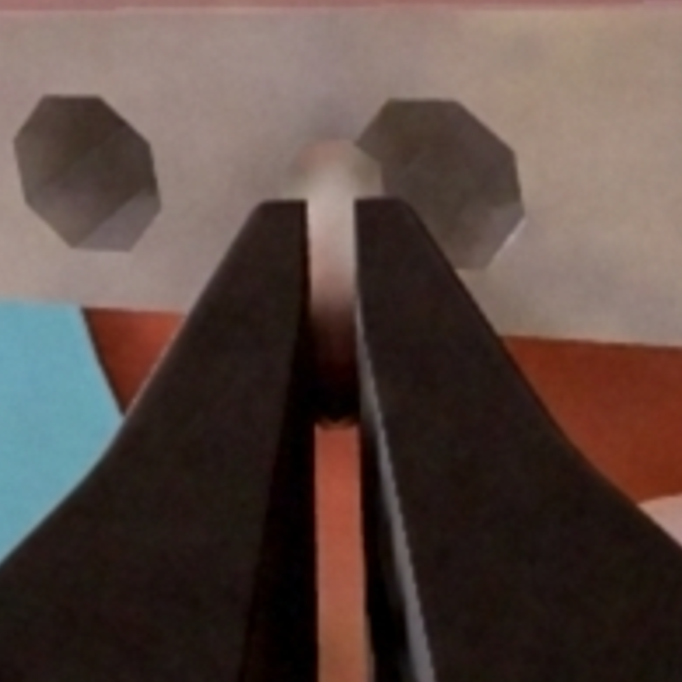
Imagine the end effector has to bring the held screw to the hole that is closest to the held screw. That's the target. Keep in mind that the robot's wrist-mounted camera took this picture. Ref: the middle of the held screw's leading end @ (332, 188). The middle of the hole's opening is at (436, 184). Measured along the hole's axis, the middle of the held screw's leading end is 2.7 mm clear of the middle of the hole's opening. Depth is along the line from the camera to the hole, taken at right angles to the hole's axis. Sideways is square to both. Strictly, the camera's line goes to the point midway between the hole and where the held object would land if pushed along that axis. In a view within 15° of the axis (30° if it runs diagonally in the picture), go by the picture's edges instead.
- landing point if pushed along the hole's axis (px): (347, 172)
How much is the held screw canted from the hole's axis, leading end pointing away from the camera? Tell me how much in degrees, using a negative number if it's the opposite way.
26
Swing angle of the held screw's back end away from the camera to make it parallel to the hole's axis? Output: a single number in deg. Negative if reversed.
26
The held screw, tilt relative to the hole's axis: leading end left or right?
left
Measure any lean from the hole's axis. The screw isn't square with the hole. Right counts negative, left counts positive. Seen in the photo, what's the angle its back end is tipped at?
-11°
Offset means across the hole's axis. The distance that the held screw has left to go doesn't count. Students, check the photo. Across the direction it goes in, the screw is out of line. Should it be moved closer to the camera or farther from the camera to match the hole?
Closer
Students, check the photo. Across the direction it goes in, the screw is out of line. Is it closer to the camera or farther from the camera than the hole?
Farther
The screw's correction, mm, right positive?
5 mm
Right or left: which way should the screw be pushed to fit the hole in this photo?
It should be pushed to the right.
